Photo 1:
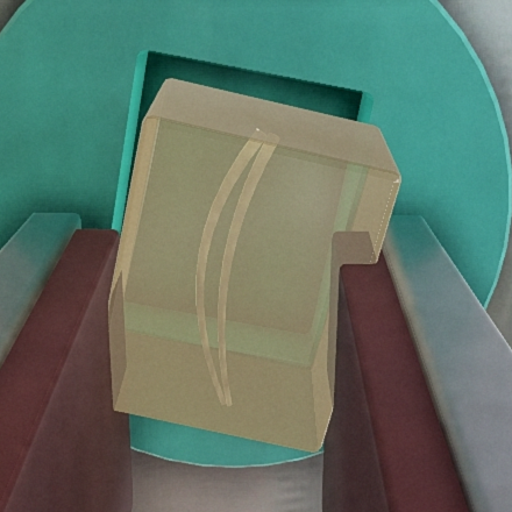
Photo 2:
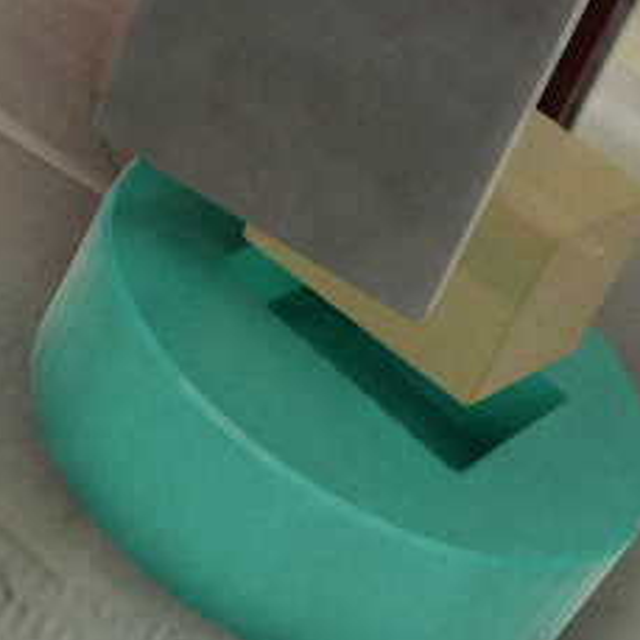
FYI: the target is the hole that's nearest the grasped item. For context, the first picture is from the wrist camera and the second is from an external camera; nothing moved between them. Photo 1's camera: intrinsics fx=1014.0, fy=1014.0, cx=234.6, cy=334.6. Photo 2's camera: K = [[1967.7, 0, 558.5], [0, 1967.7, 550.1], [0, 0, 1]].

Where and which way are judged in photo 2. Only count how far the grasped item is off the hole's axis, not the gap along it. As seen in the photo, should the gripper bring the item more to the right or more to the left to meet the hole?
It should bring it more to the right.

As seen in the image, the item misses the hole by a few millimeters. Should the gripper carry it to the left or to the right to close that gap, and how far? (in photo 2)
To the right, 0.7 mm

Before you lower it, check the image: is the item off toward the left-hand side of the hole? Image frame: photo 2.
Yes

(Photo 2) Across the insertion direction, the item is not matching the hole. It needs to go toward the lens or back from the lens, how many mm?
Back from the lens, 1.0 mm.

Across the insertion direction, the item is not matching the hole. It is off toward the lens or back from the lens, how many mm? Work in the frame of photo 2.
Toward the lens, 1.0 mm.

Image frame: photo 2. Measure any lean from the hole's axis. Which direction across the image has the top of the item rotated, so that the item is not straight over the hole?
Left

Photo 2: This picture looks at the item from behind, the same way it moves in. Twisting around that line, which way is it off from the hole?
Clockwise.

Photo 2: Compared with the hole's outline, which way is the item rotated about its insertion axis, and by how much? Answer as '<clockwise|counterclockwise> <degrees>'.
clockwise 2.4

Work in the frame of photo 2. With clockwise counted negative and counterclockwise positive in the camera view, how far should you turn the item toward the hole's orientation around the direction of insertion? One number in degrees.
+2.4°
